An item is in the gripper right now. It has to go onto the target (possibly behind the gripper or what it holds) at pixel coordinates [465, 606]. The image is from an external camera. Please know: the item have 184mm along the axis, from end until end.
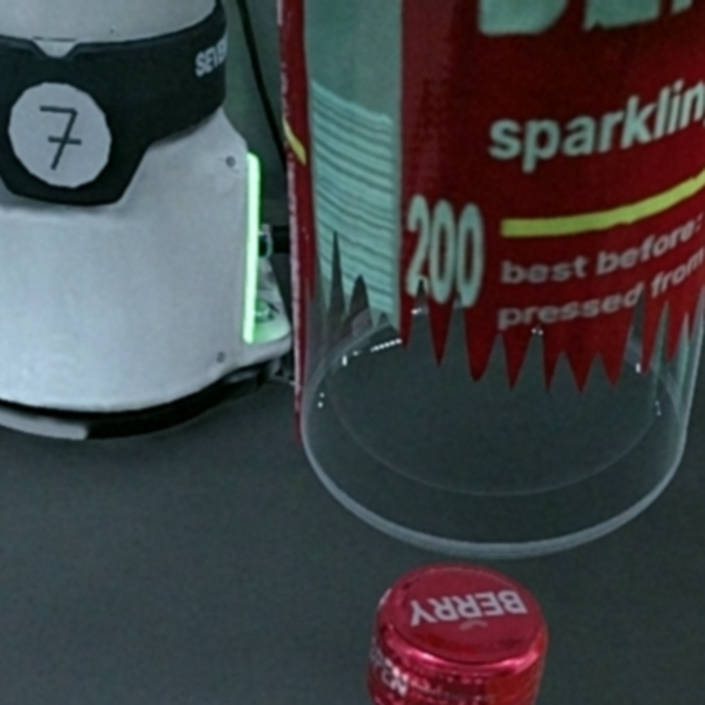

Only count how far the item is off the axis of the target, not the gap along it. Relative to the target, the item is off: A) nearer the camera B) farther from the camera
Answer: A
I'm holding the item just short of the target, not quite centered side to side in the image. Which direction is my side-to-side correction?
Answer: Rightward.
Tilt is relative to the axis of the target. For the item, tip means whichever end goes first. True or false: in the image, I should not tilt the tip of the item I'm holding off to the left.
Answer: False
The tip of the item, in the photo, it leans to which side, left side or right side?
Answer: right
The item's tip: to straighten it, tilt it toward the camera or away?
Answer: Toward, by 11°.
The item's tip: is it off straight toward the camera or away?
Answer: Away, by 11°.
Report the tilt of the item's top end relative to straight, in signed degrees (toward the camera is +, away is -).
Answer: +11°
